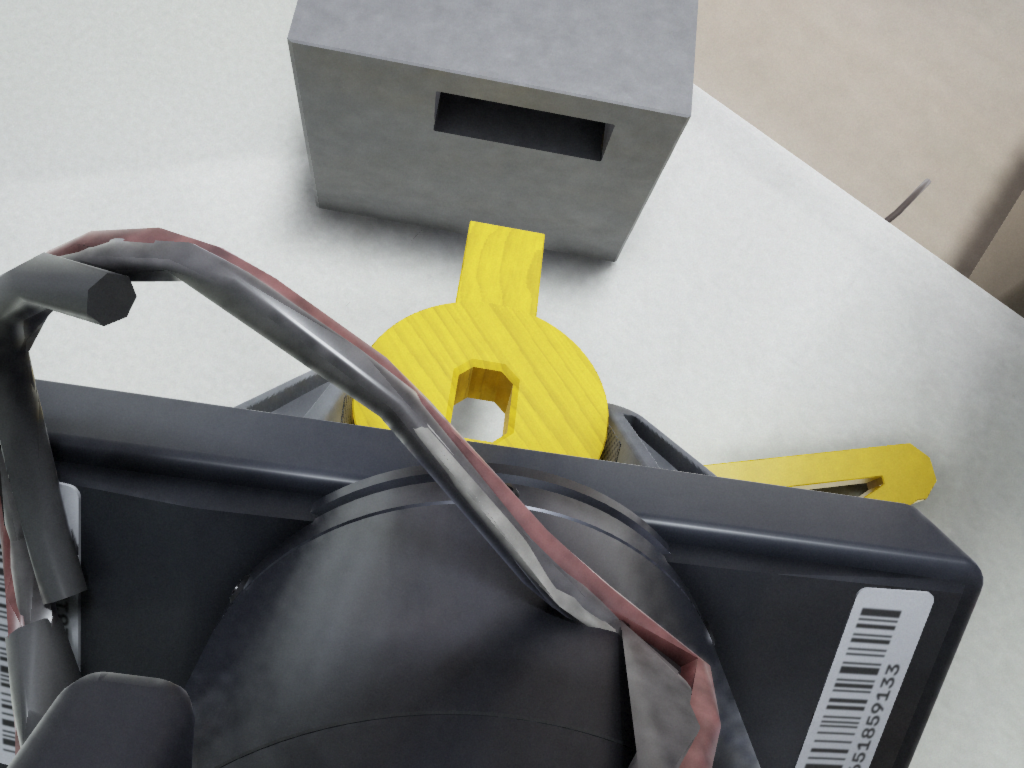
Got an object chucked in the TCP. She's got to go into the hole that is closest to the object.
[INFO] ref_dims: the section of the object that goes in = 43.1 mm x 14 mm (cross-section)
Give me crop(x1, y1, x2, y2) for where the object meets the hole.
crop(230, 0, 860, 630)
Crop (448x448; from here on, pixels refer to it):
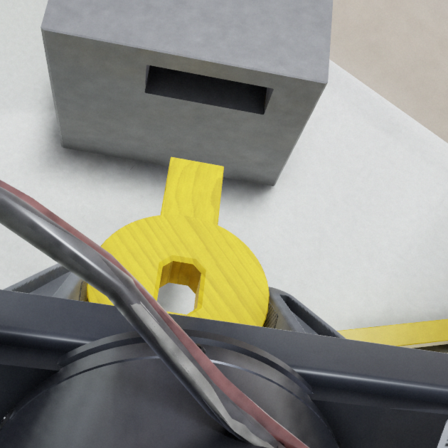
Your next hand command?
Tilt the object's rear end 15° away from the camera, pivoting on its leading end. Shift the object 2.3 mm toward the camera. Then push it straight in.
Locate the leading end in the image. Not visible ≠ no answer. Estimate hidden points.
(194, 175)
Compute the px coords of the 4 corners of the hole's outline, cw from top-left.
(146, 64), (273, 88), (263, 114), (144, 92)
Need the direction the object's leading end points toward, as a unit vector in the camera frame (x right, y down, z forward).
[0.10, -0.81, 0.58]
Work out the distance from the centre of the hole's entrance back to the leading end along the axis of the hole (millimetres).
33.5 mm
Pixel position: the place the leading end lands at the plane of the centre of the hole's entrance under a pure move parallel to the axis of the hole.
(206, 94)
